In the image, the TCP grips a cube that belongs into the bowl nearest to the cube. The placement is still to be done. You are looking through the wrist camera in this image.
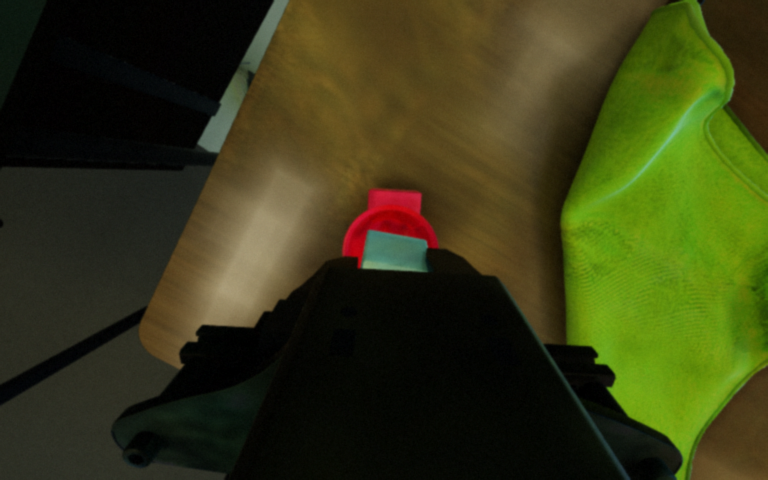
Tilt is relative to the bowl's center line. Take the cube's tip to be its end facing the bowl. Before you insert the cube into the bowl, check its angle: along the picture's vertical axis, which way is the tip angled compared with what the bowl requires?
Up
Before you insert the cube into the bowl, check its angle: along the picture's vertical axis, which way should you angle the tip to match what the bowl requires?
Down
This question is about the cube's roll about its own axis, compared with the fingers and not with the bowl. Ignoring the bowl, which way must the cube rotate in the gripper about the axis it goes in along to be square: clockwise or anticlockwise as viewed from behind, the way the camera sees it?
anticlockwise
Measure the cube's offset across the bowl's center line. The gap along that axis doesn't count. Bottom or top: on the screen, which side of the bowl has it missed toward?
top
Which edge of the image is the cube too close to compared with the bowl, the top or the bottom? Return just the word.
top
